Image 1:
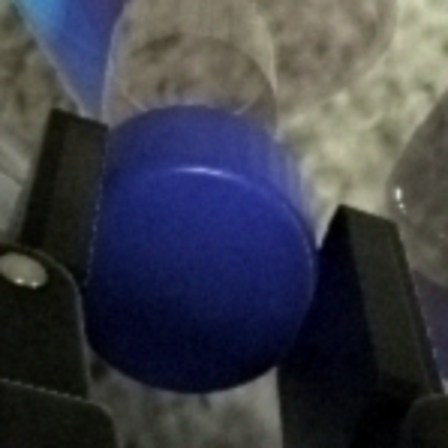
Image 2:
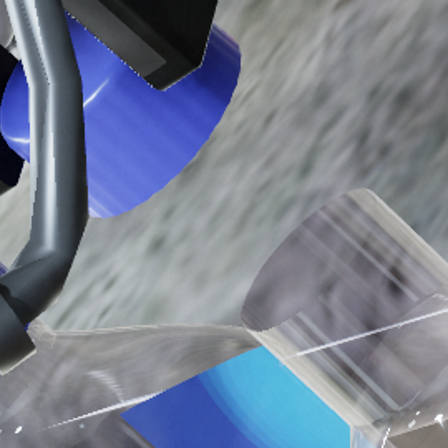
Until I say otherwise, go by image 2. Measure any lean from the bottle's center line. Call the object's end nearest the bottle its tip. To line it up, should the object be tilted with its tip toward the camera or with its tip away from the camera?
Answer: Tilt it 5.8° with its tip toward the camera.

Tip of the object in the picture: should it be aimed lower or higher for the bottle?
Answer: lower

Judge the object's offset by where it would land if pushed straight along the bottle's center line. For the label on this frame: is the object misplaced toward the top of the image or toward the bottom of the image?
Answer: Bottom

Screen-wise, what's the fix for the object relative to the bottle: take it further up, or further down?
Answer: Take it further up on the screen.
